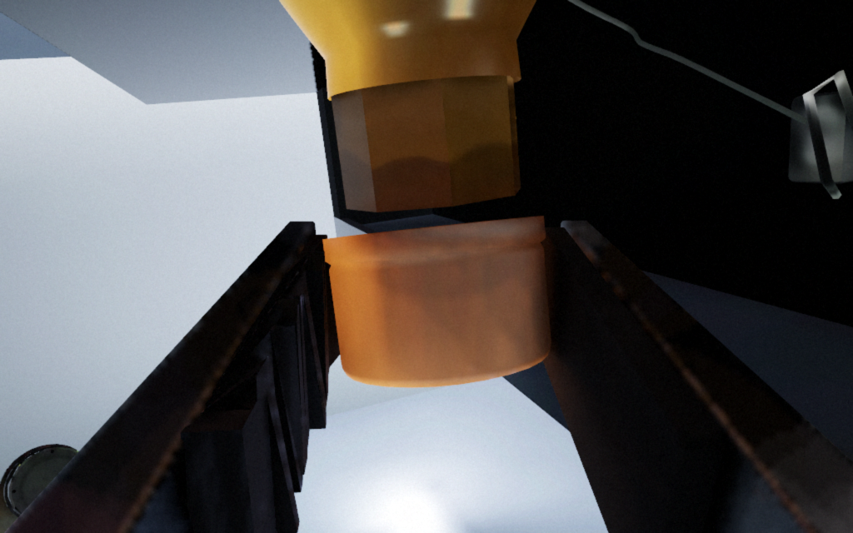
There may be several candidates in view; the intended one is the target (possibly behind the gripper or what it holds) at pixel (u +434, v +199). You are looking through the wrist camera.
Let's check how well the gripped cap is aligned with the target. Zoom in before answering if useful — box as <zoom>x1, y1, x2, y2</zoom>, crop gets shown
<zoom>280, 110, 630, 460</zoom>
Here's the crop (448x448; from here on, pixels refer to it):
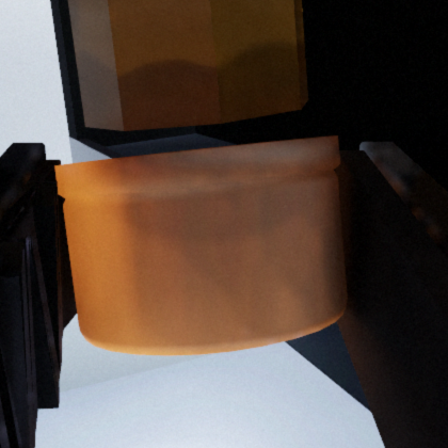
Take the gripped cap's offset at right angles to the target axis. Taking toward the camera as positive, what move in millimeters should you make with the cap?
-2.8 mm
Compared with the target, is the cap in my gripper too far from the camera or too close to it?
It's too close to the camera.
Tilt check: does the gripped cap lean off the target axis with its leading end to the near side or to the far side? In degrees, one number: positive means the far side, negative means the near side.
10
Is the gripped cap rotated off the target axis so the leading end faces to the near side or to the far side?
far side
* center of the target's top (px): (198, 114)
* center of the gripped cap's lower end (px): (195, 151)
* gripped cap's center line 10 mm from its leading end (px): (205, 240)
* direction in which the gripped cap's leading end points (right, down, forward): [-0.11, -0.99, -0.06]
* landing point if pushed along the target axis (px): (192, 117)
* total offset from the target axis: 0.29 cm
